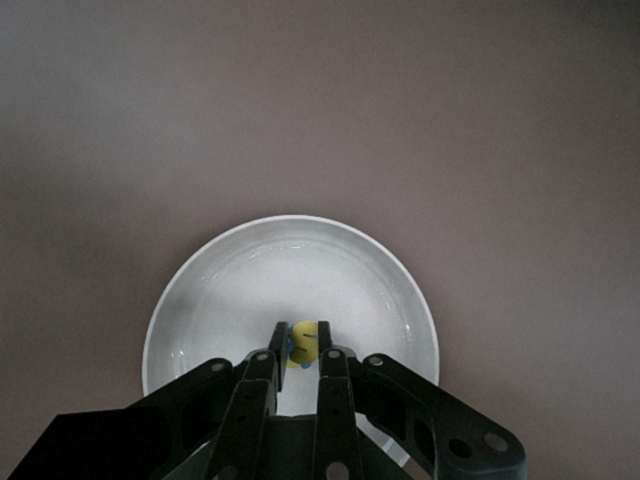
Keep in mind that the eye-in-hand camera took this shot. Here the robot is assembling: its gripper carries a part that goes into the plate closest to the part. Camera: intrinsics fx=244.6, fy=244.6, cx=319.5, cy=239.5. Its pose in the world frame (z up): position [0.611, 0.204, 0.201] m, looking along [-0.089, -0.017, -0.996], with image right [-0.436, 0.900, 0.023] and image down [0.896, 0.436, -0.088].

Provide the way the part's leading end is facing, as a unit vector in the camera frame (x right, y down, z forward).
[-0.01, 0.28, 0.96]
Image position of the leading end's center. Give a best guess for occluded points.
[305, 341]
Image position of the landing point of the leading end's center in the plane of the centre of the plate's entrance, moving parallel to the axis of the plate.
[306, 338]
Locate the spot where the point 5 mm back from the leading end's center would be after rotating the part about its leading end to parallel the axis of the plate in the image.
[305, 343]
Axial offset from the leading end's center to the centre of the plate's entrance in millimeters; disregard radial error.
6.1 mm
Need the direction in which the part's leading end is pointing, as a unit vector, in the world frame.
[0.17, 0.10, -0.98]
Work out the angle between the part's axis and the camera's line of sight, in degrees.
7
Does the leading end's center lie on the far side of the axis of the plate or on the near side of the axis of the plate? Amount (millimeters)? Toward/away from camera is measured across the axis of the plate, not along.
15.5 mm to the near side
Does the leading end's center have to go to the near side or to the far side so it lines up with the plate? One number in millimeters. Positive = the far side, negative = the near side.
15.5
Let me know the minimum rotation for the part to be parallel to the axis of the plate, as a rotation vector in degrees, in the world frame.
[-6, 10, 0]
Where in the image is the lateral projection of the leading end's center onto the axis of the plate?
[292, 363]
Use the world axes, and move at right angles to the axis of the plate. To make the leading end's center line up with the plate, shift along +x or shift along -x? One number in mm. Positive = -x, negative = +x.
-16.5
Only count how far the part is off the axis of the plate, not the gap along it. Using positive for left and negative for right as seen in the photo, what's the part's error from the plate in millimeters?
-5.8 mm
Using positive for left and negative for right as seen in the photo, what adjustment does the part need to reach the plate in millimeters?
+5.8 mm
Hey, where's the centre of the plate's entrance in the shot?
[293, 360]
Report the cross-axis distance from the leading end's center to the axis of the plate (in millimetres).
16.6
